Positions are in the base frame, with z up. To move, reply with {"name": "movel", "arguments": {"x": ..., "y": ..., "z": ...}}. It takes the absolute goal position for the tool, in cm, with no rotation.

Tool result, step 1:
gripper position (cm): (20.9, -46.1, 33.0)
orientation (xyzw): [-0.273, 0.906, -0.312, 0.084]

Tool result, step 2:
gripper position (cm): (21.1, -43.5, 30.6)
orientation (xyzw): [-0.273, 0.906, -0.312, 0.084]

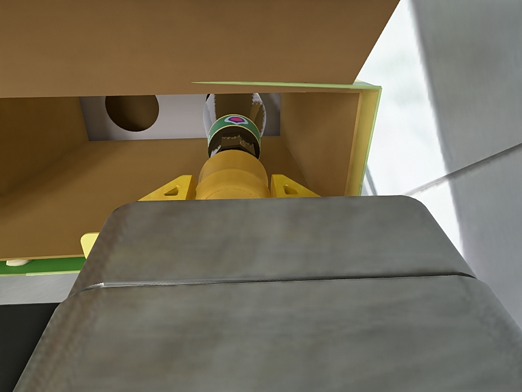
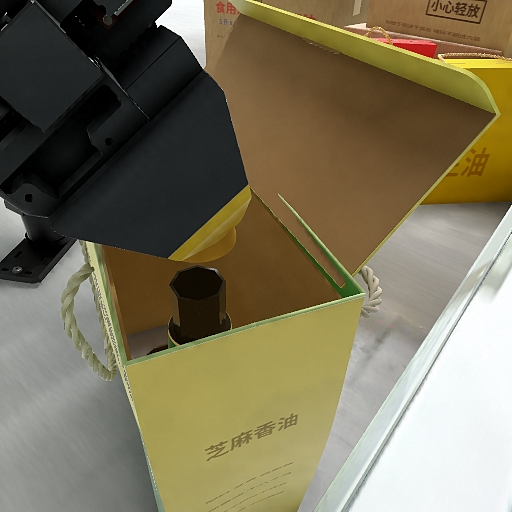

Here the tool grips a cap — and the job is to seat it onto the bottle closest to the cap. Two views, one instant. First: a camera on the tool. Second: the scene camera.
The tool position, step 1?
(20.9, -46.1, 33.0)

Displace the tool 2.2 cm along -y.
{"name": "movel", "arguments": {"x": 21.1, "y": -45.7, "z": 30.6}}
